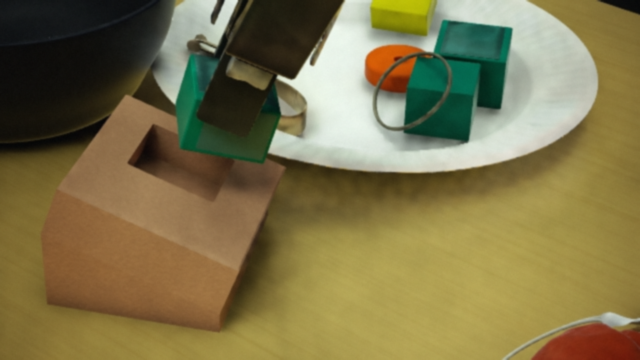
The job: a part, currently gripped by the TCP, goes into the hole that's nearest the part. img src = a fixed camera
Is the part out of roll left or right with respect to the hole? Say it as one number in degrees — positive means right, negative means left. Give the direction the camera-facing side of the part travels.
20

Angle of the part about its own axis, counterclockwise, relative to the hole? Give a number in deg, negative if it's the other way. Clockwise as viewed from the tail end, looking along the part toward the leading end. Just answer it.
20

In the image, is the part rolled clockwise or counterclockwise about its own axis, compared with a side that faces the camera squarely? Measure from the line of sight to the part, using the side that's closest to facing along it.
counterclockwise

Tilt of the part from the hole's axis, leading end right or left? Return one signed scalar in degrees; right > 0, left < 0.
4

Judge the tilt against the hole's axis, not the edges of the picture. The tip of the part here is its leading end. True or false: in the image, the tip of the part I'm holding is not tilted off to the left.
True

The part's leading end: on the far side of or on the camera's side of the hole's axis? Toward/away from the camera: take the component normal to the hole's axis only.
far side

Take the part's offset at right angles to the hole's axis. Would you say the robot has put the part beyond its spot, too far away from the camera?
Yes

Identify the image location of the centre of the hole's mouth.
(182,161)

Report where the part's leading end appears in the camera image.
(218,134)

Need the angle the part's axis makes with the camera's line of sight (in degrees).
58

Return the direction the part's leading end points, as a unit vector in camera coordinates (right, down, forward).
[-0.30, 0.79, 0.53]

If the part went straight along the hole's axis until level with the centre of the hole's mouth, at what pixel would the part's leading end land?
(204,168)
